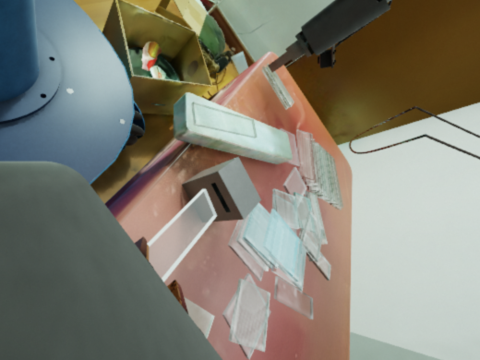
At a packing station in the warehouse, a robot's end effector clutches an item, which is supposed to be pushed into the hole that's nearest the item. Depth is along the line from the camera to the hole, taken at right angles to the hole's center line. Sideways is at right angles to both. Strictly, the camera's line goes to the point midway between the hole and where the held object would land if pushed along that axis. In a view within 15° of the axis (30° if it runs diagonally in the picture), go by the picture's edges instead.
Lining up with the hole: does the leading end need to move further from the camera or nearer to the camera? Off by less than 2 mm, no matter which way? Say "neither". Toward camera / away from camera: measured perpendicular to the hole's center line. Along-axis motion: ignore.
neither

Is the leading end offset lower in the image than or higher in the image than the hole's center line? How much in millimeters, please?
3 mm higher

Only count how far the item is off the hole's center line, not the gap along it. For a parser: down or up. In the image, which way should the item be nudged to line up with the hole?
down

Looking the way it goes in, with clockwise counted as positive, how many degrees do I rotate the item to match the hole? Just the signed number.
-16

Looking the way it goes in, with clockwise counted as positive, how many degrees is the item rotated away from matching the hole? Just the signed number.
+16

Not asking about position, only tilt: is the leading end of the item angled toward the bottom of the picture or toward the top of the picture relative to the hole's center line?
up

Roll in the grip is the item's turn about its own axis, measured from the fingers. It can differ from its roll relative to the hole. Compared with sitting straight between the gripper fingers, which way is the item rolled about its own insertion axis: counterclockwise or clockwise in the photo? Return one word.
clockwise

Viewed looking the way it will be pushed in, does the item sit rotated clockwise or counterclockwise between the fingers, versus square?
clockwise
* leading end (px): (209, 202)
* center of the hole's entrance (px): (220, 197)
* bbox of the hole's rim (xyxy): [210, 182, 230, 212]
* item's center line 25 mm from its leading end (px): (191, 223)
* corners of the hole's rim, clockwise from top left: (210, 183), (215, 182), (230, 211), (226, 212)
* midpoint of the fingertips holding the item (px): (151, 271)
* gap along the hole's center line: 12 mm
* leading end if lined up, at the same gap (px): (212, 205)
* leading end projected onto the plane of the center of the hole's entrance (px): (218, 195)
